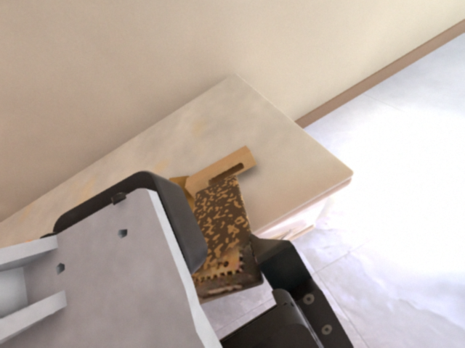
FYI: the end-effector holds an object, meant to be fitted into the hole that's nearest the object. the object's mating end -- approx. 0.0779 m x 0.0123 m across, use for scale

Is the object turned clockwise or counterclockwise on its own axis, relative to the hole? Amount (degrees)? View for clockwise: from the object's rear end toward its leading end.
1 deg clockwise
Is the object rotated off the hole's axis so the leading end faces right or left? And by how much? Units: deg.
4 deg right
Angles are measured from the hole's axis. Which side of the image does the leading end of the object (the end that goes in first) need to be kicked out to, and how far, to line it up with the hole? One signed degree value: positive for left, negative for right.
4°
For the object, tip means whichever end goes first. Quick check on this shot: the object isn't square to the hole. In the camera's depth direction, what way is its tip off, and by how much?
Toward the camera, 6°
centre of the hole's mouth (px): (224, 174)
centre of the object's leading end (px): (216, 185)
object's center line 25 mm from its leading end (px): (216, 194)
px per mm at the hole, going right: 0.5
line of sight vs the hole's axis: 28 deg
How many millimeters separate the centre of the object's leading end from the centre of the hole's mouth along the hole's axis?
Can't tell exactly from this far: about 23 to 53 mm. A closer look would help.
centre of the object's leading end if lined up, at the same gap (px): (226, 182)
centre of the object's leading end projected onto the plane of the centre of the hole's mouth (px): (215, 177)
